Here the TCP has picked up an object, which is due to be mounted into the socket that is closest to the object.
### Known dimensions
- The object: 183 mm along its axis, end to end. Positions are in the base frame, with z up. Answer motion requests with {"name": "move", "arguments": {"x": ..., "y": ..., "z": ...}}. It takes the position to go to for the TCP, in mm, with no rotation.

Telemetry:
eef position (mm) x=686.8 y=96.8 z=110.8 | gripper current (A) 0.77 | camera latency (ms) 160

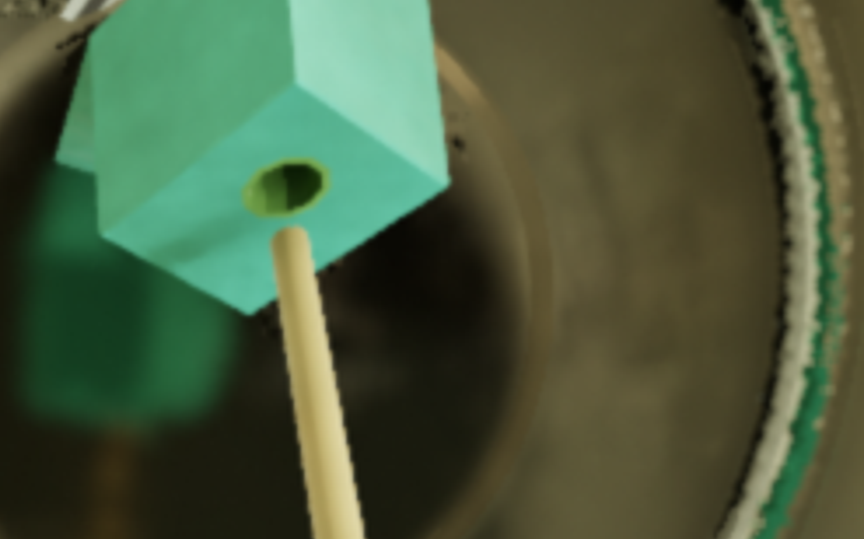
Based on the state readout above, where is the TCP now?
x=686.8 y=96.8 z=110.8
